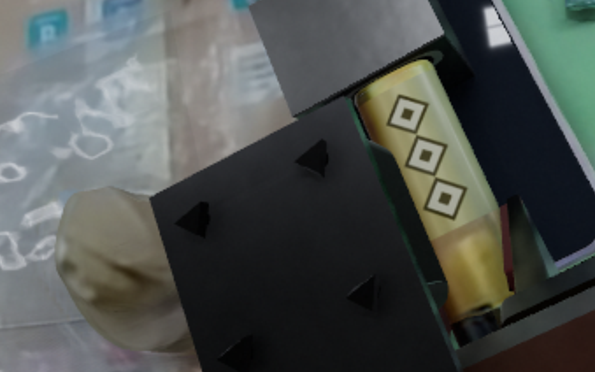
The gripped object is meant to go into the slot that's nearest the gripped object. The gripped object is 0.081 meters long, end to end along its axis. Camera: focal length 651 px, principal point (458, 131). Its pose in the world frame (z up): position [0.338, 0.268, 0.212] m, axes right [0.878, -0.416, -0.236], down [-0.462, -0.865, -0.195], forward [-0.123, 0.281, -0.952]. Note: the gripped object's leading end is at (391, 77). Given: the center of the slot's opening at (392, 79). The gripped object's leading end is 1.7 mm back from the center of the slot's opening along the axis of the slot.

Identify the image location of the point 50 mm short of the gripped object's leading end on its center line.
(464, 242)
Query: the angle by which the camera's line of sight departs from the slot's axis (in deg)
67°
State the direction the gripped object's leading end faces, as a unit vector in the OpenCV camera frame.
[-0.41, -0.88, 0.24]
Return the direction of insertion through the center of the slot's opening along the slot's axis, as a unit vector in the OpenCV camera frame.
[-0.42, -0.86, 0.28]
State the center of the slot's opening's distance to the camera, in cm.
18.9 cm
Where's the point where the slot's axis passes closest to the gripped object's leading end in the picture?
(394, 85)
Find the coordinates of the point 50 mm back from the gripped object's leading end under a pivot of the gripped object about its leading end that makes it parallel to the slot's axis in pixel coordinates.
(466, 241)
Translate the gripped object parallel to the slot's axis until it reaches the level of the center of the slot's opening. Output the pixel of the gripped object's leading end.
(388, 72)
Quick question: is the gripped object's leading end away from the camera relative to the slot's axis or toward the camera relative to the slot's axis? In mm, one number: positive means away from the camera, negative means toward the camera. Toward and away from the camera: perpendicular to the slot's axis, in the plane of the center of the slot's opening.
-5.7
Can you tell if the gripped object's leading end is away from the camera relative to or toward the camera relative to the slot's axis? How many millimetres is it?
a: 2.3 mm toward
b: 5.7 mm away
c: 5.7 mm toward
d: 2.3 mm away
c
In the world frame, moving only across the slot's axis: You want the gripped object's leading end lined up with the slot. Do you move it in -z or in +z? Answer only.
-z
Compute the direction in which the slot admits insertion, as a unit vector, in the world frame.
[0.00, 1.00, 0.00]
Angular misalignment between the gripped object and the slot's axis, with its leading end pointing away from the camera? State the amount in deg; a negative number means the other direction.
-2
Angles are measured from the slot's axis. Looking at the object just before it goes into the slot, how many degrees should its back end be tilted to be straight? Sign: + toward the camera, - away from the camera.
+2°
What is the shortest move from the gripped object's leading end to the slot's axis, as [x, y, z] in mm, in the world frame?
[-1.1, 0.0, -5.6]
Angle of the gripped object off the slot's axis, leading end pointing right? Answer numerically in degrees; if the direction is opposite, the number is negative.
1
